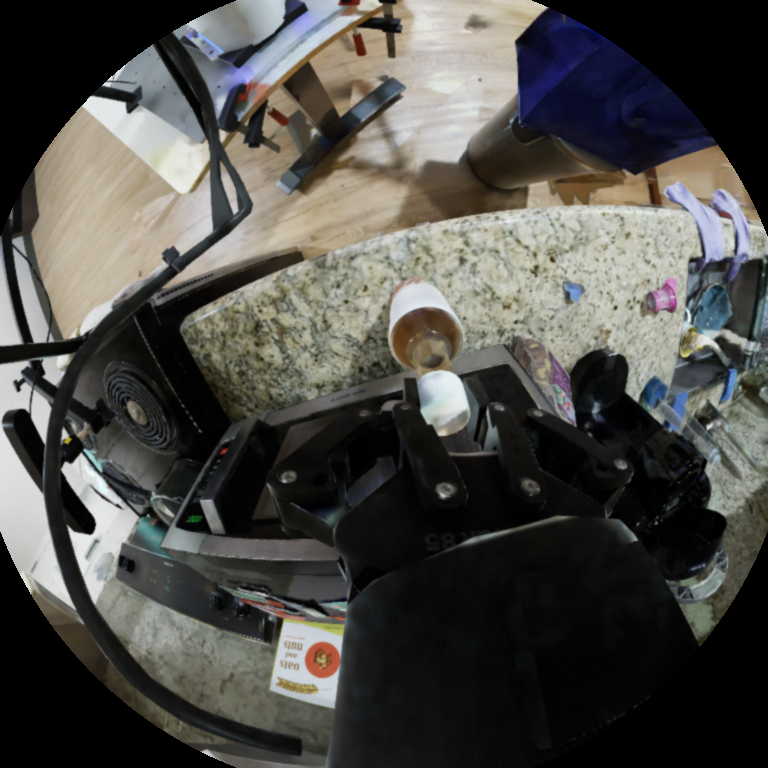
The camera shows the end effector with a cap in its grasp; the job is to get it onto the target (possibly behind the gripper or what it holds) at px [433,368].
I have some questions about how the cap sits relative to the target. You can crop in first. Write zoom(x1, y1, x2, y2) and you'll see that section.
zoom(390, 320, 500, 430)
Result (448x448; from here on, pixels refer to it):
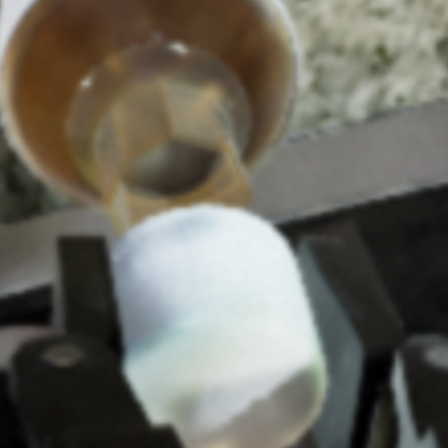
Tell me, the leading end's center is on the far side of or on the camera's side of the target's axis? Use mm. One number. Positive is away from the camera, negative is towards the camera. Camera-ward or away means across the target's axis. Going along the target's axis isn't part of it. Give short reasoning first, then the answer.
Leading end at [197, 287], target at [178, 198]
Gap along the axis ≈ 27.2 mm
Pushed straight on, it lands at [175, 199]
Its miss has a component of 0.1 px away from the camera
Scale that way ≈ 5.21 px/mm
Offset = 0.1 / 5.21 = 0.0 mm
So: 0.0
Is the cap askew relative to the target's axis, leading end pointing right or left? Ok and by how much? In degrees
3 degrees right
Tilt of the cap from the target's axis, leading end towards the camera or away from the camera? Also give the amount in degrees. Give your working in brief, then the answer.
Leading end at [197, 287]
20 mm back along its center line: [212, 384]
If it were straight, that would be at [215, 368]
The difference has a component of 16.5 px away from the camera
At about 5.85 px/mm, that's 16.5 / 5.85 = 2.8 mm
Its back end leans asin(2.8 / 20) = 8° that way, so its leading end points towards the camera
So: 8 degrees towards
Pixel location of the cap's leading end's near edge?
[176, 207]
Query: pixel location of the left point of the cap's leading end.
[96, 308]
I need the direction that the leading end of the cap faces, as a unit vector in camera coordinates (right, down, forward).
[0.04, -0.64, 0.77]
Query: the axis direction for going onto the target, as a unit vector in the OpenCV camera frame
[0.03, -0.52, 0.85]
